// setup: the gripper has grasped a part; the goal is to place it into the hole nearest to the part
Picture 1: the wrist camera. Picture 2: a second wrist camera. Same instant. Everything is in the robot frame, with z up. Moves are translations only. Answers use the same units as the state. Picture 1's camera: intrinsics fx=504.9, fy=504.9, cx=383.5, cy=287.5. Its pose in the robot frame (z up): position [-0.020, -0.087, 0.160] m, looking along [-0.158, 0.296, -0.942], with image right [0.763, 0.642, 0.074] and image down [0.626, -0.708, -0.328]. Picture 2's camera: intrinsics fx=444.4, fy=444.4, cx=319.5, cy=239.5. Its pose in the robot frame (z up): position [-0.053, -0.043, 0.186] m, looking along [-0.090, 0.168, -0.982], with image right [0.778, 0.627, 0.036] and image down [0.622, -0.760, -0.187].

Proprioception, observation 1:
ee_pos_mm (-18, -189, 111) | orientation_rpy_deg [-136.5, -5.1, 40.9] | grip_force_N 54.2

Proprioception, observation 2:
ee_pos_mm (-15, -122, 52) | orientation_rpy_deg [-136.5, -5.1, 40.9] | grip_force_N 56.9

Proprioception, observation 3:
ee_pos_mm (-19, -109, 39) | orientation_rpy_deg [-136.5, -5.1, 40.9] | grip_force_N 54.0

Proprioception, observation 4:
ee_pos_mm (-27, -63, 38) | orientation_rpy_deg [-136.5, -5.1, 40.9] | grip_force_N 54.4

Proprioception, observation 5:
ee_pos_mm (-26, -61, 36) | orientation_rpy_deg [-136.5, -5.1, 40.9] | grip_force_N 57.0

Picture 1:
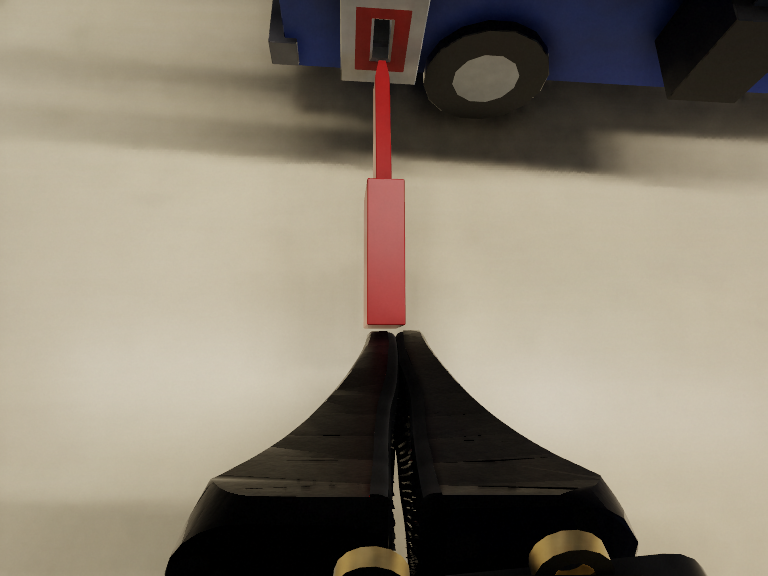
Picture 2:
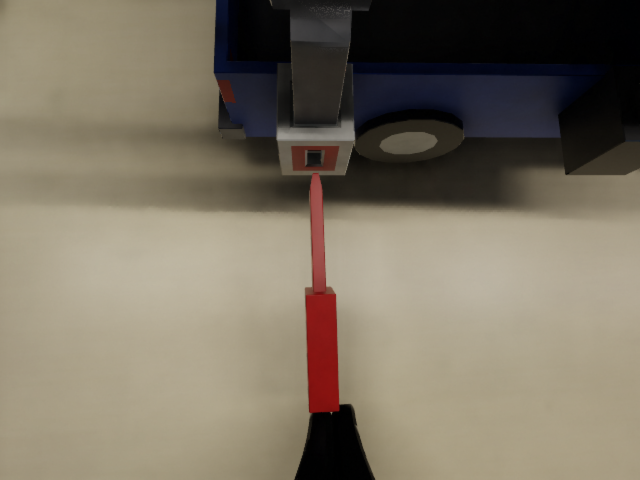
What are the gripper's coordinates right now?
(-26, -61, 36)
